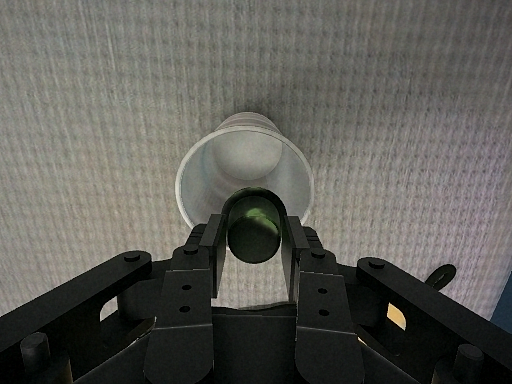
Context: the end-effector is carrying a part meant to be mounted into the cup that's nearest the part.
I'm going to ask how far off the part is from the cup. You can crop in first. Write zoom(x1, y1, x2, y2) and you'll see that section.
zoom(100, 90, 340, 330)
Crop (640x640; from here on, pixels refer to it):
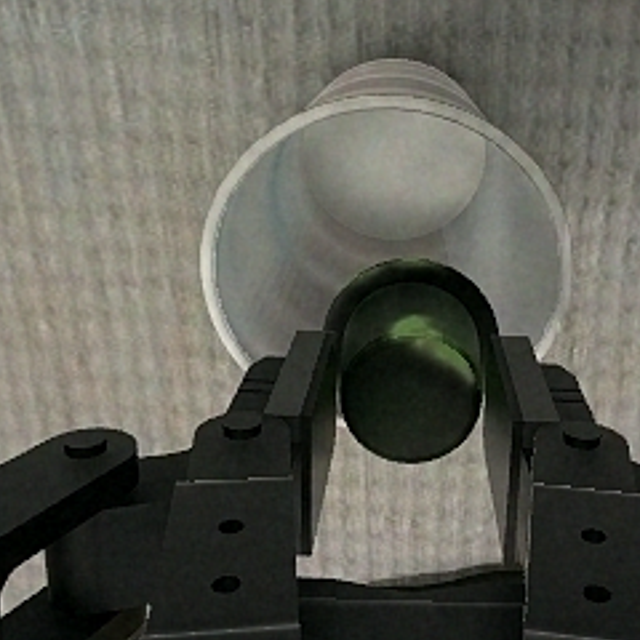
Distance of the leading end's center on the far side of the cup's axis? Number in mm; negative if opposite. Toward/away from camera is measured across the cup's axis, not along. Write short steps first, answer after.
Leading end at [410, 343], cup at [386, 279]
Gap along the axis ≈ 8.4 mm
Pushed straight in, it lands at [410, 322]
Its miss has a component of 42.6 px farther from the camera
Scale that way ≈ 4.47 px/mm
Offset = 42.6 / 4.47 = 9.5 mm
=> 9.5
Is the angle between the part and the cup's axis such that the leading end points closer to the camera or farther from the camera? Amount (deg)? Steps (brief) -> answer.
Leading end at [410, 343]
20 mm back along its center line: [410, 382]
If it were straight, that would be at [411, 399]
The difference has a component of 16.5 px closer to the camera
At about 4.93 px/mm, that's 16.5 / 4.93 = 3.3 mm
Its back end leans asin(3.3 / 20) = 9° that way, so its leading end points farther from the camera
=> Farther, 9°
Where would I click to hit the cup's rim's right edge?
[559, 281]
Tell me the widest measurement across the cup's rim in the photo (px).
346 px
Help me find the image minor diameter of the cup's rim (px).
312 px
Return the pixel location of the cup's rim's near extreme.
[387, 109]
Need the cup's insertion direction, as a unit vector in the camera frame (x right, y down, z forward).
[-0.01, -0.42, 0.91]
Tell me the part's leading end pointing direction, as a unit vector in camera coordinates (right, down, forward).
[-0.01, -0.26, 0.96]
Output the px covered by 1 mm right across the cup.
5.1
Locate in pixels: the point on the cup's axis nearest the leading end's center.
[386, 298]
